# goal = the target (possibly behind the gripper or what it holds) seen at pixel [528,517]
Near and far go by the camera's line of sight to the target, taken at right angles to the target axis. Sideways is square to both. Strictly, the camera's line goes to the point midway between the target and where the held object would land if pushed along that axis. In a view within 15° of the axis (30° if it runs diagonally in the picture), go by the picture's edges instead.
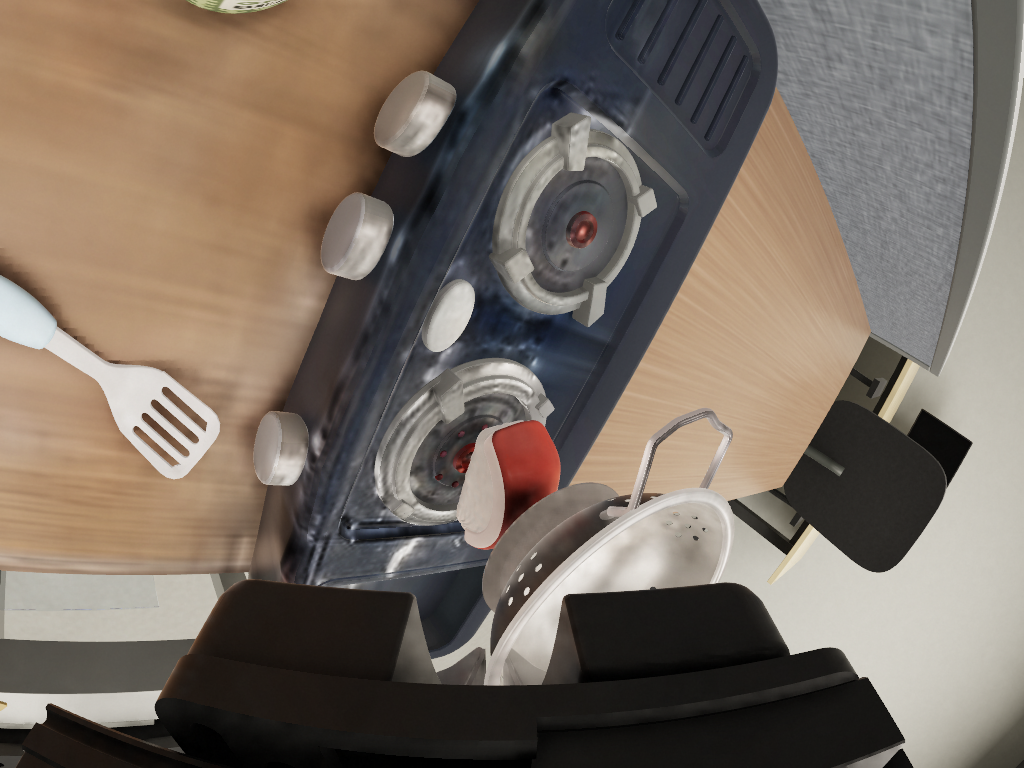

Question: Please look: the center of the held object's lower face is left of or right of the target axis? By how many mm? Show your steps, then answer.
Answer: Leading end at (557, 554), target at (528, 517)
Gap along the axis ≈ 20.8 mm
Pushed straight on, it lands at (521, 517)
Its miss has a component of 5.1 px left
Scale that way ≈ 2.66 px/mm
Offset = 5.1 / 2.66 = 1.9 mm
Answer: Left, 1.9 mm
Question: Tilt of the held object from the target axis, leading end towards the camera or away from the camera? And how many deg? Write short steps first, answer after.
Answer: If it were straight, the held object would be seen about 67° from end-on
It's seen about 55° from end-on
Its tail end leans 67 - 55 = 12° towards the camera, so its leading end points away from the camera
Answer: Away, 12°
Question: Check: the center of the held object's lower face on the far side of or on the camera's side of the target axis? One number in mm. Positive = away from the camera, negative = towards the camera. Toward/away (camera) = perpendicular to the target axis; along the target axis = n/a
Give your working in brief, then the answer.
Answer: Leading end at (557, 554), target at (528, 517)
Gap along the axis ≈ 20.8 mm
Pushed straight on, it lands at (521, 517)
Its miss has a component of 4.5 px towards the camera
Scale that way ≈ 1.27 px/mm
Offset = 4.5 / 1.27 = 3.5 mm
Answer: -3.5
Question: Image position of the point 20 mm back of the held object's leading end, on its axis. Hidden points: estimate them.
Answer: (591, 589)
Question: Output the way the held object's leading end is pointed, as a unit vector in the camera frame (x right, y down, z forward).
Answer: [-0.51, -0.37, 0.78]
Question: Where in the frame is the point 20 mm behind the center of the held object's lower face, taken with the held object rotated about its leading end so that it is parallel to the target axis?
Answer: (594, 592)
